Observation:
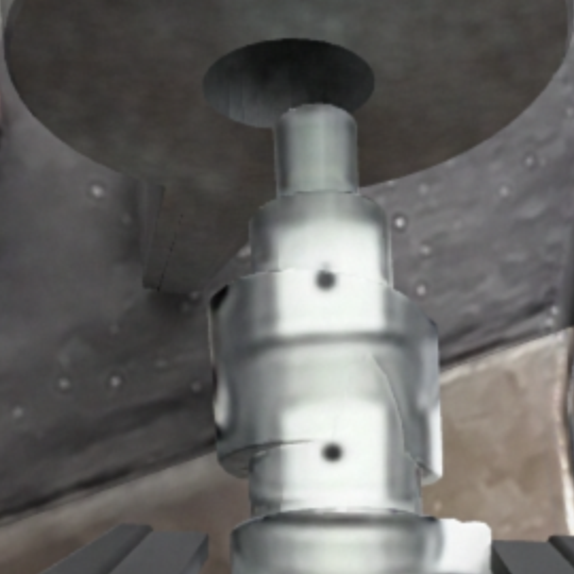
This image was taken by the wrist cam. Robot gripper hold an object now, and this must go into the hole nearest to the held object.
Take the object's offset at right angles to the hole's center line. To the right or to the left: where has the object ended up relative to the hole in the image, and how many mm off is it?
To the right, 2.9 mm

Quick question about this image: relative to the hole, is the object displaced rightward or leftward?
It's displaced rightward.

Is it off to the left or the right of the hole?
right

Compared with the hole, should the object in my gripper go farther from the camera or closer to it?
It should go closer to the camera.

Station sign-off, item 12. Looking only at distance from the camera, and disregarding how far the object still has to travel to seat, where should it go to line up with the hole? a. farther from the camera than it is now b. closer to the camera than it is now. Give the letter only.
b

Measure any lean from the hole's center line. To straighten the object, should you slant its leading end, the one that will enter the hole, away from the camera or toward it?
toward
